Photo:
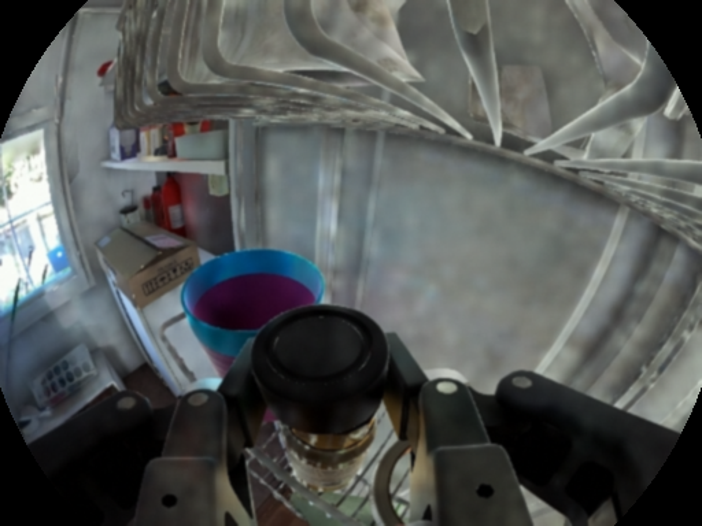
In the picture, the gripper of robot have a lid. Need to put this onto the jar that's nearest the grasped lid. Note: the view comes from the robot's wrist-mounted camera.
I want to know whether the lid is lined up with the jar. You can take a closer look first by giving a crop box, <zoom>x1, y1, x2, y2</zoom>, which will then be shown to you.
<zoom>270, 280, 470, 480</zoom>
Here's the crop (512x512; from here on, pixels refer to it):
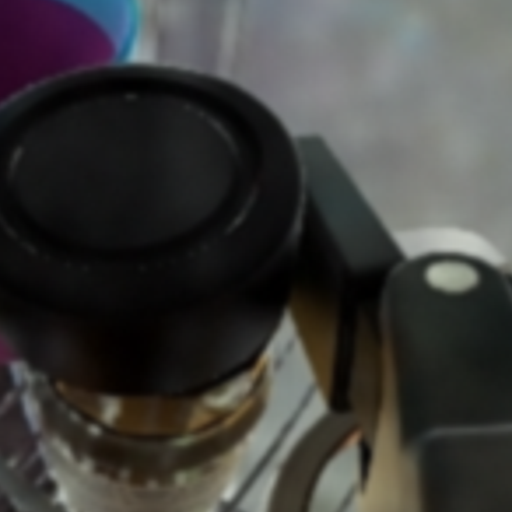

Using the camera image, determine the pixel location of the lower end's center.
(136, 260)

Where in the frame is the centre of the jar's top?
(156, 285)

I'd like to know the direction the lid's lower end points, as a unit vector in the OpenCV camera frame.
[0.01, 0.90, 0.44]

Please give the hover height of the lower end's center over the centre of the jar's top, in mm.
7.0
